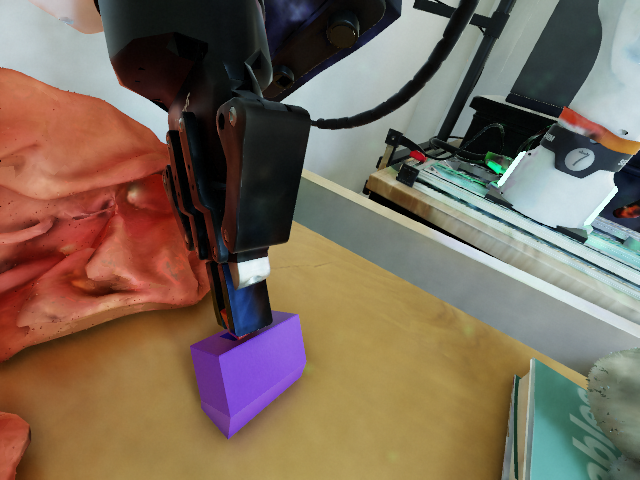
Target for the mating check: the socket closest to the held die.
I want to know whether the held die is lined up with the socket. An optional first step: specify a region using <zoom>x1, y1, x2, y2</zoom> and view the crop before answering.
<zoom>190, 290, 290, 390</zoom>
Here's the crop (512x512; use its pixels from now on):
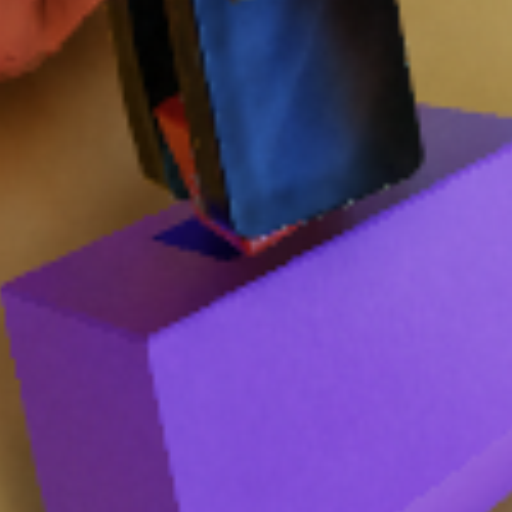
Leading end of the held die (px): (285, 201)
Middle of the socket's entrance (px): (248, 219)
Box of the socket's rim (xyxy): [147, 182, 347, 262]
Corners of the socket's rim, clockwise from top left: (147, 238), (265, 182), (347, 201), (228, 262)
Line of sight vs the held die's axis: 66°
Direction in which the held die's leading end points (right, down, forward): [0.30, 0.93, 0.22]
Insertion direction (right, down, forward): [0.15, 0.98, 0.10]
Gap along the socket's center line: 3.7 mm
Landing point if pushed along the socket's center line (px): (291, 234)

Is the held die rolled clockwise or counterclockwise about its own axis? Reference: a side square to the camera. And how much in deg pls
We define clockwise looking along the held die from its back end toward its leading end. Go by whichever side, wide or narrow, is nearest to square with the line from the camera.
Counterclockwise, 15°

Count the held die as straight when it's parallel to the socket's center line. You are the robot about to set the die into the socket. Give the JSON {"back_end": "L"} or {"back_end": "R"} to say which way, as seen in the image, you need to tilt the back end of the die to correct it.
{"back_end": "R"}

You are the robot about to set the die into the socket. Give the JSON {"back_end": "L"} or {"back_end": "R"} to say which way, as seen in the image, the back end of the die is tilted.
{"back_end": "L"}

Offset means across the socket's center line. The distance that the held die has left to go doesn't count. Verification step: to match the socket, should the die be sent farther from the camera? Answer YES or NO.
YES

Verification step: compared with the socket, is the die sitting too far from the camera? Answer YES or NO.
NO

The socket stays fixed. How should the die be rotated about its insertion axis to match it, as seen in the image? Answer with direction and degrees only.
counterclockwise 13 degrees

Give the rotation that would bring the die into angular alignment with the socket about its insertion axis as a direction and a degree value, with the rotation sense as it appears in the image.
anticlockwise 13 deg
